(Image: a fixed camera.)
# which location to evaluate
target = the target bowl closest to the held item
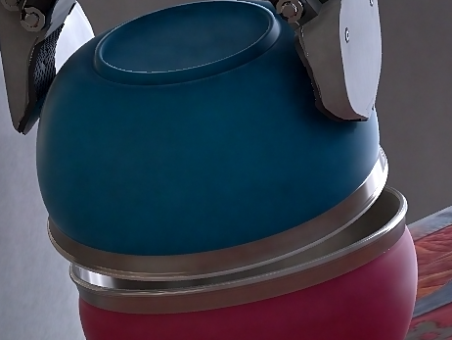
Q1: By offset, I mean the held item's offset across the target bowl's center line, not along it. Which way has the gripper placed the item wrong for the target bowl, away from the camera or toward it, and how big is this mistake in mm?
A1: Away from the camera, 2.5 mm.

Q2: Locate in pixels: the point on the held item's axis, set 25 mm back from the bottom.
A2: (205, 131)

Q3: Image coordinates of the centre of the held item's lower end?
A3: (218, 194)

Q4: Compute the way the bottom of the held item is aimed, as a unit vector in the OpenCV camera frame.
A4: [0.15, 0.90, 0.41]

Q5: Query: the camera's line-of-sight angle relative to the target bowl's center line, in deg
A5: 75 degrees

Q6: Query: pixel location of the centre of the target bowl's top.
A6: (237, 231)

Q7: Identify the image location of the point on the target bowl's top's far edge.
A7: (229, 190)

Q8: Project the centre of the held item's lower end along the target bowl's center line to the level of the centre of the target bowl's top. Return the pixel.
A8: (225, 231)

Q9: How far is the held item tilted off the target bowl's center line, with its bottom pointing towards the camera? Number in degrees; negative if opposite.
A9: -12
